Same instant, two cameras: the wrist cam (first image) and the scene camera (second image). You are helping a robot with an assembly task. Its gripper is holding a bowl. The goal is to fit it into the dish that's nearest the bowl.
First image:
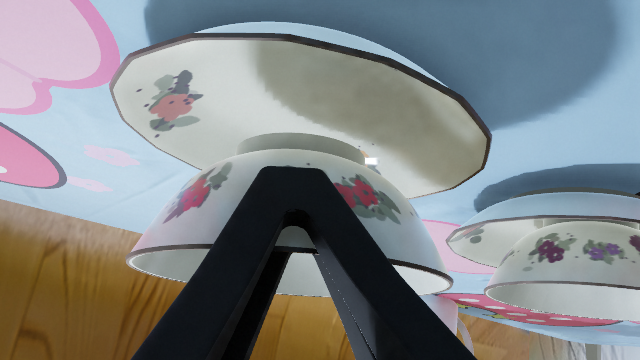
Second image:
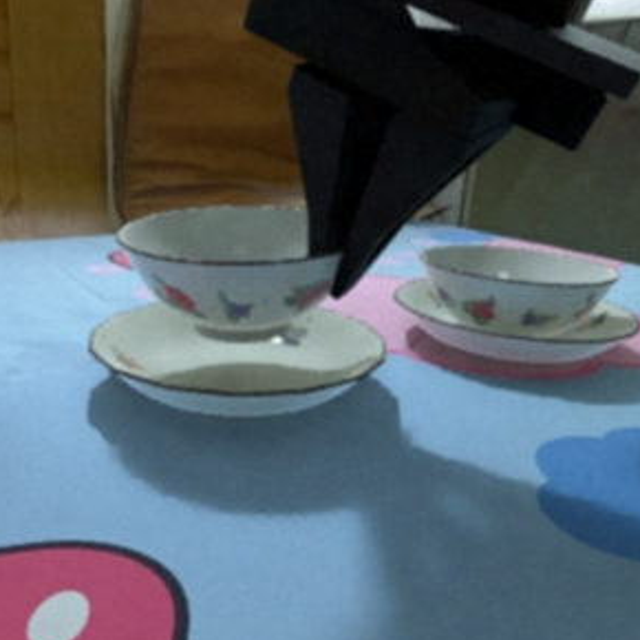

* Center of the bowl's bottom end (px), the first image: (300, 158)
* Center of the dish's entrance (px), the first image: (299, 144)
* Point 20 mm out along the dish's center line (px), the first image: (289, 204)
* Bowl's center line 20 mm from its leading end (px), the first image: (295, 221)
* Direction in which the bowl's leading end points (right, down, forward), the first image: [0.06, -0.95, 0.31]
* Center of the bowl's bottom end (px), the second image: (243, 323)
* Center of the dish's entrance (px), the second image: (239, 334)
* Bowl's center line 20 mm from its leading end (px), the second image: (242, 273)
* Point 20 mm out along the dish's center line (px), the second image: (241, 285)
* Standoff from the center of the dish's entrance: 5.4 mm
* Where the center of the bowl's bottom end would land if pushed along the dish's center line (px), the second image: (243, 336)
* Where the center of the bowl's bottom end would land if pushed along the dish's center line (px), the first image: (303, 142)
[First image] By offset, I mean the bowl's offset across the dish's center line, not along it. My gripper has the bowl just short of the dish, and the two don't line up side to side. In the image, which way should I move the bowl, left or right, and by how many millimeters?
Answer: Left, 1.0 mm
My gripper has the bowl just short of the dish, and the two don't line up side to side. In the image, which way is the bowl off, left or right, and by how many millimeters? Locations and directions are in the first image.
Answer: Right, 1.0 mm
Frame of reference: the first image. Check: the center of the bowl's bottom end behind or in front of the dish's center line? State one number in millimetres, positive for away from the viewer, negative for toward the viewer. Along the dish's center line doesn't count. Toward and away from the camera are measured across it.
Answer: -2.2
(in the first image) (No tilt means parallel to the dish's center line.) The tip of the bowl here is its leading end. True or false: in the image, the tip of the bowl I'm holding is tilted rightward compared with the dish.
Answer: False
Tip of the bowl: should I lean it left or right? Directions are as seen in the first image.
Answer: Right.
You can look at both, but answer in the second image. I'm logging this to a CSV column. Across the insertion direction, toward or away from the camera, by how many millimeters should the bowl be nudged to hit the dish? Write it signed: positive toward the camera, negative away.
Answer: -1.9
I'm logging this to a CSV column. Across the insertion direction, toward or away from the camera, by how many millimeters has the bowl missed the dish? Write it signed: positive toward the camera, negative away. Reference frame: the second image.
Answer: 1.9
